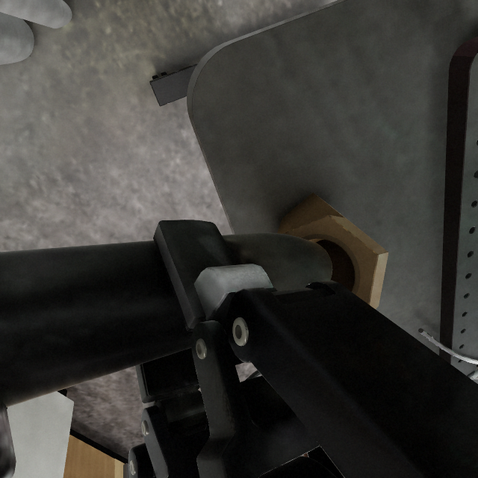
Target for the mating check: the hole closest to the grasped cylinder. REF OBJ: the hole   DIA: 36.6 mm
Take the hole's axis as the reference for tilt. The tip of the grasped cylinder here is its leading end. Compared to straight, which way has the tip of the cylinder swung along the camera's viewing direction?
Toward the camera
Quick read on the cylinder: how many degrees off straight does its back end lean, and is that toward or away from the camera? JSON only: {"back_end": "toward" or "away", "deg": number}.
{"back_end": "away", "deg": 20}
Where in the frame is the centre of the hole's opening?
[318, 274]
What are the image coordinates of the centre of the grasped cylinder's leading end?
[313, 266]
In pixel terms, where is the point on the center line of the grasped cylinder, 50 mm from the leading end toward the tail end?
[236, 281]
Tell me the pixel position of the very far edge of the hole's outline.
[286, 282]
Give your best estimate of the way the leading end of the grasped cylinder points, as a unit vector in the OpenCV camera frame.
[0.77, -0.07, 0.64]
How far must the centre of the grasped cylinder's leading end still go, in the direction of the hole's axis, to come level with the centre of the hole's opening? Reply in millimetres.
5.6 mm
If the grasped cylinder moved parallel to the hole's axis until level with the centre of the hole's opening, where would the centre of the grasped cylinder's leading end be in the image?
[316, 265]
